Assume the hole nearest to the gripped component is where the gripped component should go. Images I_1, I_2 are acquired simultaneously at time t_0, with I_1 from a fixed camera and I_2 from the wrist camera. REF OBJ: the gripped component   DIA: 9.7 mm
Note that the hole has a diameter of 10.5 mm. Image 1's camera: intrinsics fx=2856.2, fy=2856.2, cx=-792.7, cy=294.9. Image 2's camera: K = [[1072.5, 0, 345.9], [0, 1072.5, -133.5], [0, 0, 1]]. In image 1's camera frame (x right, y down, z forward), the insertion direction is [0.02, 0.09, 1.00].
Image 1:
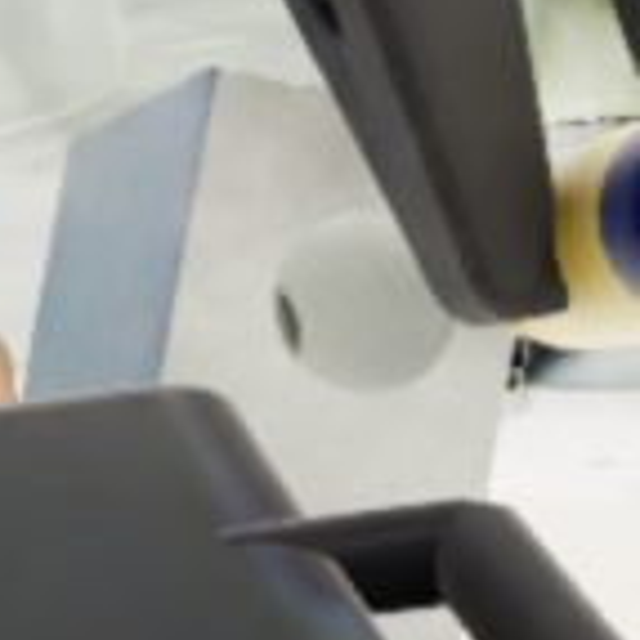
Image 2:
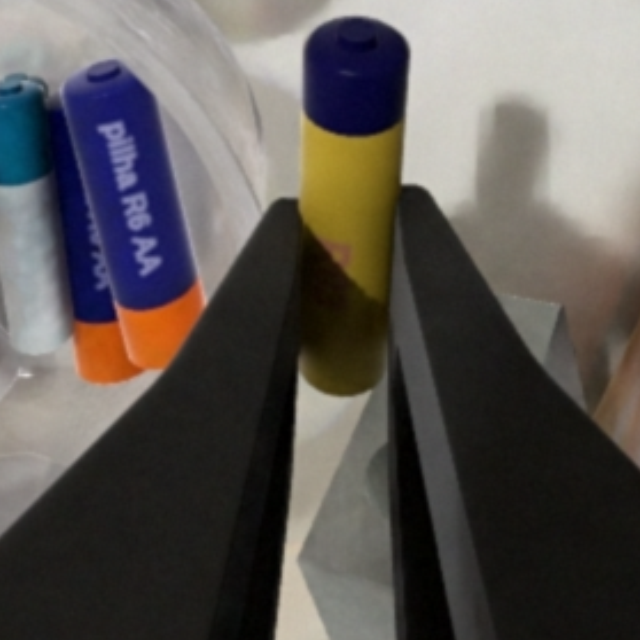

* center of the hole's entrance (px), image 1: [365, 302]
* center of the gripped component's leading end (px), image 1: [574, 253]
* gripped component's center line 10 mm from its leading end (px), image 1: [613, 243]
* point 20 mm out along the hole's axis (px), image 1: [516, 266]
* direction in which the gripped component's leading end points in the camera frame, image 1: [0.28, 0.03, 0.96]
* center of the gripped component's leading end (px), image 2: [342, 361]
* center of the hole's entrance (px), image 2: [409, 476]
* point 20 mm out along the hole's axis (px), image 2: [370, 356]
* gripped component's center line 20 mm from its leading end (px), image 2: [348, 217]
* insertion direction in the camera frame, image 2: [0.23, 0.88, 0.42]
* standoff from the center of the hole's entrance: 20 mm
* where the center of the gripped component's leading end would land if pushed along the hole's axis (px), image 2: [383, 481]
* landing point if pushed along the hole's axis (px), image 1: [417, 291]
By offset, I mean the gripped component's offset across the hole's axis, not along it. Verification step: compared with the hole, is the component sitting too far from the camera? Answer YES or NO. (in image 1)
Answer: YES
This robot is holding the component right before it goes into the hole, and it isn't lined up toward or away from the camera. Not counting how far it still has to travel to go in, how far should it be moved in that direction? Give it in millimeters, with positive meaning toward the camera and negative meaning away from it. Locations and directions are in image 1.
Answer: +3 mm
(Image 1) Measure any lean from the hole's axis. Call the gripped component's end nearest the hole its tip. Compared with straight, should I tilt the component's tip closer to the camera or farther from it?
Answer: Closer to the camera.
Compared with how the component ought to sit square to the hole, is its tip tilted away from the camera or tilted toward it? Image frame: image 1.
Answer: Away from the camera
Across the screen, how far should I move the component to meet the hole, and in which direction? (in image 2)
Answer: 3 mm to the right
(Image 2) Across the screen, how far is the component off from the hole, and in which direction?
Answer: 3 mm to the left
